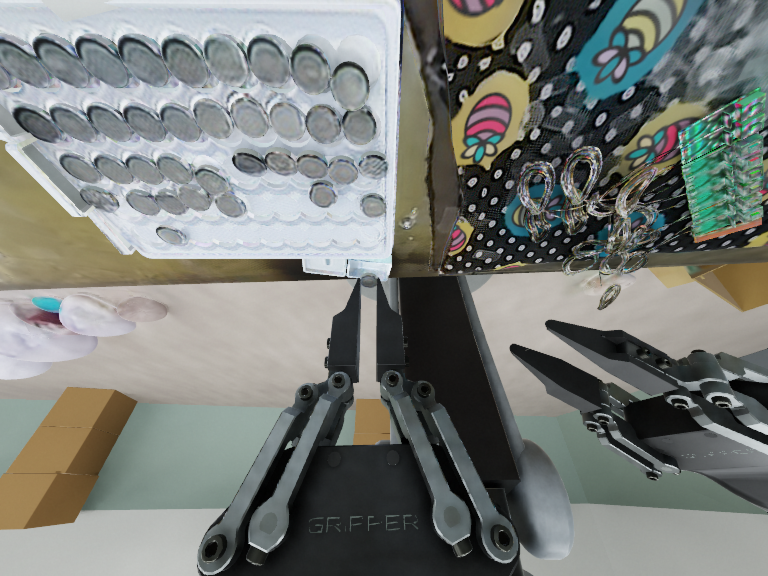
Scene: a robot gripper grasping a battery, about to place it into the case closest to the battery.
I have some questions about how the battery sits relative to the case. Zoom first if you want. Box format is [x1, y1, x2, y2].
[330, 210, 430, 310]
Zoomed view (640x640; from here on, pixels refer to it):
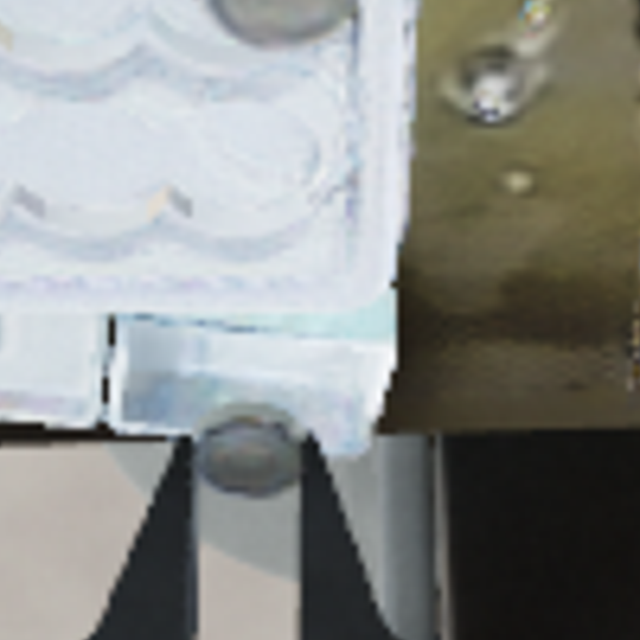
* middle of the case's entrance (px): (247, 388)
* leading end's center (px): (249, 437)
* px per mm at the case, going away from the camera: 6.6
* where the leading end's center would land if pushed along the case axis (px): (252, 362)

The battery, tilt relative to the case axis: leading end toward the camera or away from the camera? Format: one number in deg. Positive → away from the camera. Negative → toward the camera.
3

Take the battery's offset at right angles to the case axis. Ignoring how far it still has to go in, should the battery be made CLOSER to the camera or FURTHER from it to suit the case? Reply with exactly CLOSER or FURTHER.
FURTHER

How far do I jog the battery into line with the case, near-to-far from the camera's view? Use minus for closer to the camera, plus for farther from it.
+3.9 mm

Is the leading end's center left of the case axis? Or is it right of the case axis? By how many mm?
right, 0.3 mm
